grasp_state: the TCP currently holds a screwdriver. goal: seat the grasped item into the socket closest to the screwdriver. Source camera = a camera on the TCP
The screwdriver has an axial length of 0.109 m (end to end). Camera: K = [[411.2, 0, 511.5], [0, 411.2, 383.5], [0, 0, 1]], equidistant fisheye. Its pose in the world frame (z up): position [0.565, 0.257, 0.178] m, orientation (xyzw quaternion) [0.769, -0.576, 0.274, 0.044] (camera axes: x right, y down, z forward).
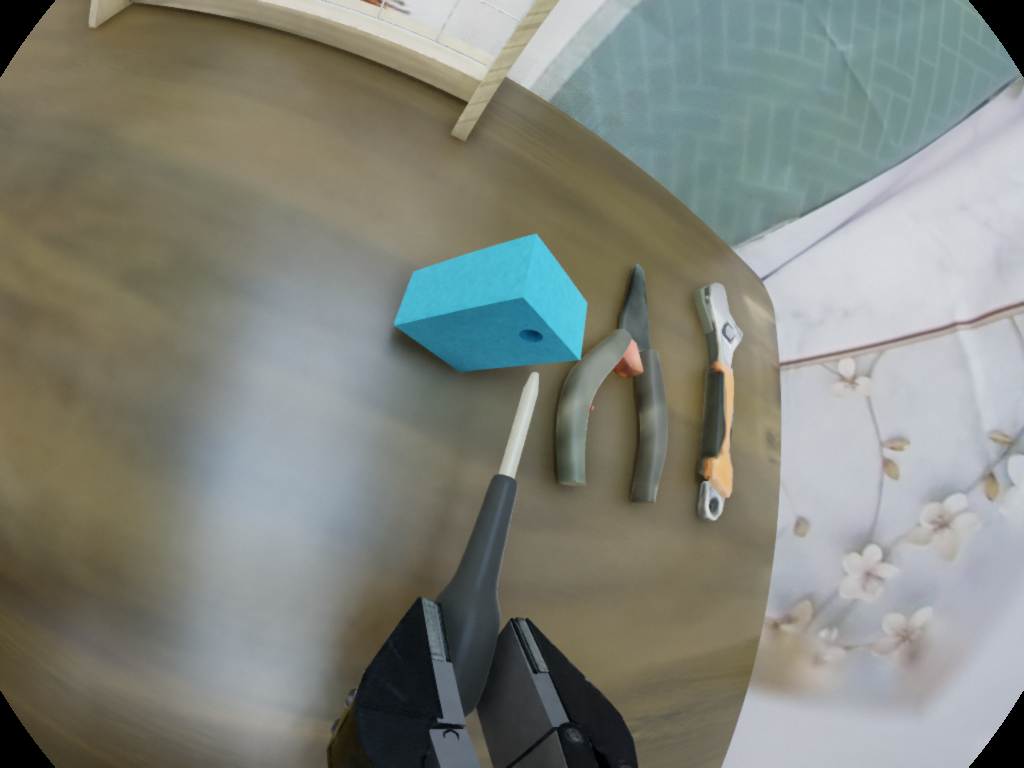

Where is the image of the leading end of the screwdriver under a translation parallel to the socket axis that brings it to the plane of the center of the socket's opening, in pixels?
(545, 317)

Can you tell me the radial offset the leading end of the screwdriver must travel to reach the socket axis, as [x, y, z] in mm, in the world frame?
[0.0, -3.3, -15.3]

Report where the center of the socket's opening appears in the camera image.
(530, 335)

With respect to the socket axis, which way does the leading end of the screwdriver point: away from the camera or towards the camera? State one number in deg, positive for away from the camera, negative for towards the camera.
1.3

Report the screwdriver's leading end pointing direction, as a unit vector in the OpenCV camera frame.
[0.27, -0.88, 0.39]

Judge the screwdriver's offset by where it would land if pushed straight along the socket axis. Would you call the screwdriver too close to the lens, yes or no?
Yes

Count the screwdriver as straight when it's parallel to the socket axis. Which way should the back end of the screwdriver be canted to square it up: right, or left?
It should be canted right.

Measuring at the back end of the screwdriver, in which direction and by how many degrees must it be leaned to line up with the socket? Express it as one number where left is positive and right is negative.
-4.9°

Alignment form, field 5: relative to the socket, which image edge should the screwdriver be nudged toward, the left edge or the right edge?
Left edge

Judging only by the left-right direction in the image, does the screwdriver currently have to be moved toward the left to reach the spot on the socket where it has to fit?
Yes

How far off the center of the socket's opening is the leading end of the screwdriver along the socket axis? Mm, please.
21.4 mm

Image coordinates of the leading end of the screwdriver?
(535, 373)

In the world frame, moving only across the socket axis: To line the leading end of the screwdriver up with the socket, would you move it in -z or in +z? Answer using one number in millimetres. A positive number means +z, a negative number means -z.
-15.3

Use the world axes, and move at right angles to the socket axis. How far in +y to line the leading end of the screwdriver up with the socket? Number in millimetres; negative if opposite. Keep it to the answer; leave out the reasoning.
-3.3

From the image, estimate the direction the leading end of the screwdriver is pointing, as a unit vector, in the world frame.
[1.00, -0.09, 0.02]

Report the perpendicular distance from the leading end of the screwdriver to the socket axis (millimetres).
15.6 mm
